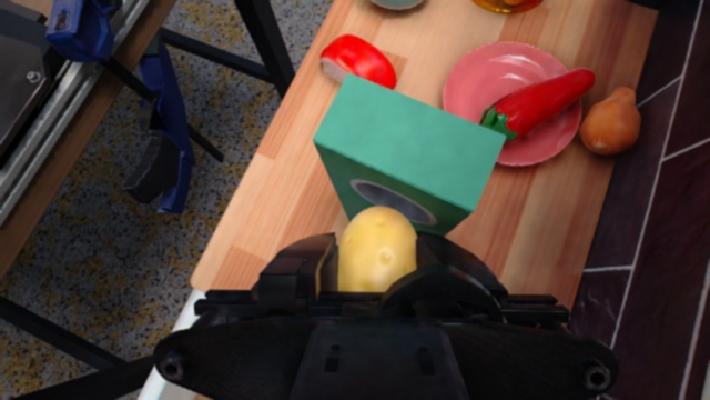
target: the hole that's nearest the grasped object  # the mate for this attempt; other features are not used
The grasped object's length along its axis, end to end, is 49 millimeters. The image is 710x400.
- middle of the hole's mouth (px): (392, 203)
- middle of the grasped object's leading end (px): (381, 206)
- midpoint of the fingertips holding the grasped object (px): (377, 262)
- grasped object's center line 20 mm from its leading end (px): (378, 257)
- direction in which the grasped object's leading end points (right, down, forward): [0.08, -0.97, 0.24]
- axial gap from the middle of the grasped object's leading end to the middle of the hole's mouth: 0.30 cm
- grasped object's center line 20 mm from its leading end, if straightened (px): (359, 252)
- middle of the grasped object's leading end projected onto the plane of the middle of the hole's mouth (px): (385, 200)
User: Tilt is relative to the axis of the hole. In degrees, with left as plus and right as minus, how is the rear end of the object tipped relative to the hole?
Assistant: -21.7°
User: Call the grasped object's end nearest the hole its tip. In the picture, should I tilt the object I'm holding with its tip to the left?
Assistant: No
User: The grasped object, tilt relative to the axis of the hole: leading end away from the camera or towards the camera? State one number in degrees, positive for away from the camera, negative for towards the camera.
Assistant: 2.4
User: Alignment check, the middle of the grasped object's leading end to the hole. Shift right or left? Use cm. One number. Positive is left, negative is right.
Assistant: -0.31
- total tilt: 21.8°
